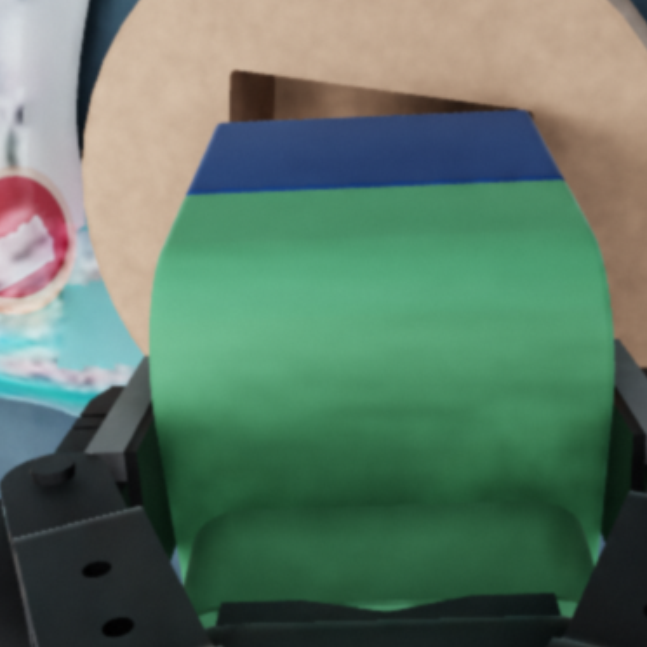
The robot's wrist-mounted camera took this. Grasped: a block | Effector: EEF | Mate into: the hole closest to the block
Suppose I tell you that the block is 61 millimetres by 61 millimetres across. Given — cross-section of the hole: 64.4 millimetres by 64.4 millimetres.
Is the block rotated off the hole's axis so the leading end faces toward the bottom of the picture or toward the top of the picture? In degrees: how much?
up, 3°
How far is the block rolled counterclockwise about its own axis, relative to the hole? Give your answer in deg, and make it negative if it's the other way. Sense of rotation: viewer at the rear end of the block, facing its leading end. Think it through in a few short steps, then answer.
Across its leading end, its midline runs from (232, 262) to (523, 250)
Matched to the hole, that would run from (231, 247) to (521, 265)
So it's rolled about 6° counterclockwise
Final answer: 6
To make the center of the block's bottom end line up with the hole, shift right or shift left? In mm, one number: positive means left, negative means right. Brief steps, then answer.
Leading end at (377, 256), hole at (365, 235)
Gap along the axis ≈ 9.8 mm
Pushed straight in, it lands at (388, 240)
Its miss has a component of 23.1 px right
Scale that way ≈ 4.45 px/mm
Offset = 23.1 / 4.45 = 5.2 mm
Final answer: 5.2
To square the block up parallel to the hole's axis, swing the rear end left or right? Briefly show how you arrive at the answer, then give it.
Leading end at (377, 256)
50 mm back along its center line: (381, 387)
If it were straight, that would be at (302, 368)
The difference has a component of 77.0 px right
At about 5.95 px/mm, that's 77.0 / 5.95 = 12.9 mm
Its rear end leans asin(12.9 / 50) = 15° that way, so its leading end points left
Final answer: left
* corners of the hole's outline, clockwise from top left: (230, 69), (534, 111), (490, 389), (226, 336)
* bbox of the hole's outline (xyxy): [226, 69, 534, 389]
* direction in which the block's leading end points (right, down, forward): [0.00, -0.46, 0.89]
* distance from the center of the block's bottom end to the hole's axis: 5.2 mm
